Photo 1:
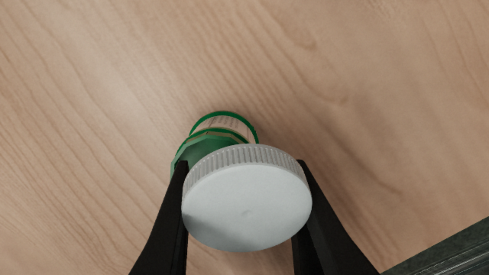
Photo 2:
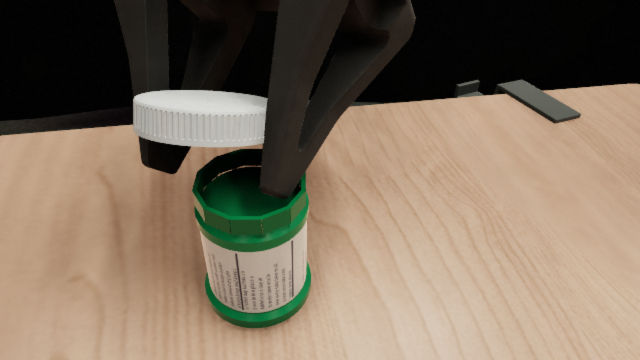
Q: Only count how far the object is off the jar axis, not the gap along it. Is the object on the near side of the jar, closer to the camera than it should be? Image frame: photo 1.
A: Yes
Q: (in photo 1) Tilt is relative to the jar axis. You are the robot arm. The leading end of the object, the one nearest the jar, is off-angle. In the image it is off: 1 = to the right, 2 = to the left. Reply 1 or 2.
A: 2
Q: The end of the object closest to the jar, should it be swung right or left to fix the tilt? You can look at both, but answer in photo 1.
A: It should be swung right.
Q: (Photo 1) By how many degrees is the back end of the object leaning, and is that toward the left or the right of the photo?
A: 8°, toward the right.
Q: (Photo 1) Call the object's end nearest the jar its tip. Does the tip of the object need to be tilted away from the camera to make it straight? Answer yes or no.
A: yes
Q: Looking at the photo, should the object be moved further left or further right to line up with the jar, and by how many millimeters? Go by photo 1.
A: Further left, 11.8 mm
